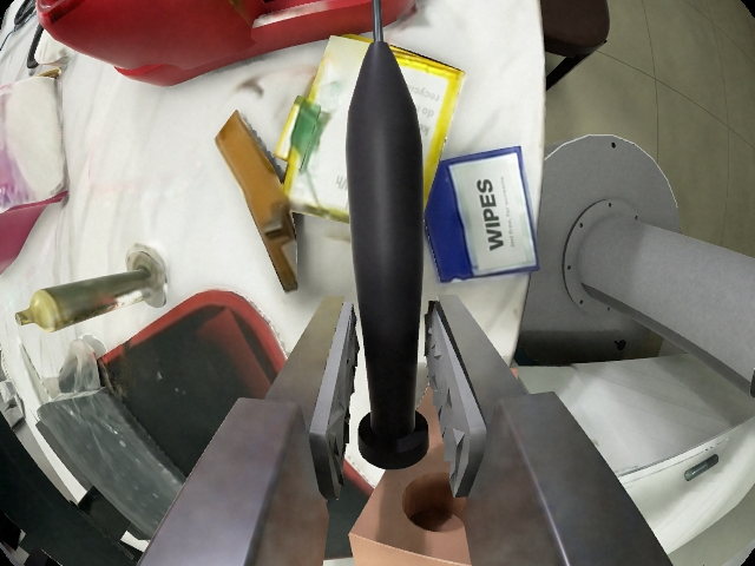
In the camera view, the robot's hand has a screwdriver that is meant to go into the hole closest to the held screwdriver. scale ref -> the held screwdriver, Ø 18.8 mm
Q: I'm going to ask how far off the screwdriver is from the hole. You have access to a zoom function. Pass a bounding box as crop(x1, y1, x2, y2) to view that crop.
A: crop(160, 126, 600, 566)
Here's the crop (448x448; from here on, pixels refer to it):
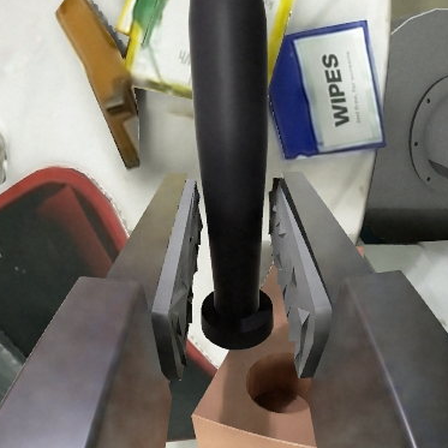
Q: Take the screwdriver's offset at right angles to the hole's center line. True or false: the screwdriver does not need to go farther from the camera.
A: True
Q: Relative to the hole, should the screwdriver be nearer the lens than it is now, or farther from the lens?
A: Nearer
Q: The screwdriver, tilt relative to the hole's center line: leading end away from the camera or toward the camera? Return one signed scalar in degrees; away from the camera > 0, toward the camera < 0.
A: 1.3
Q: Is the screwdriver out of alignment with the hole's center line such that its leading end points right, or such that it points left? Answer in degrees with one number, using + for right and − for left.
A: 0.9
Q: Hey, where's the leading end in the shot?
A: (237, 328)
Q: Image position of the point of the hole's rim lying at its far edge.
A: (286, 352)
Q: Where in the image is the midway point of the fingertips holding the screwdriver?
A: (234, 207)
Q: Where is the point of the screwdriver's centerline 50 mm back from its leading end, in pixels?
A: (231, 144)
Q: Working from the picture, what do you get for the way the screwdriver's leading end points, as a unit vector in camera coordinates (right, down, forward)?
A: [0.05, 0.95, 0.31]
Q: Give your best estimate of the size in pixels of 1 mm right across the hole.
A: 3.3
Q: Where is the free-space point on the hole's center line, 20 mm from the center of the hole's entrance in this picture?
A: (293, 339)
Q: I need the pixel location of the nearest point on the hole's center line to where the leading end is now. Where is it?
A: (293, 337)
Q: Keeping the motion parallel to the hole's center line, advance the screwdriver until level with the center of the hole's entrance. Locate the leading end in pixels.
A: (237, 372)
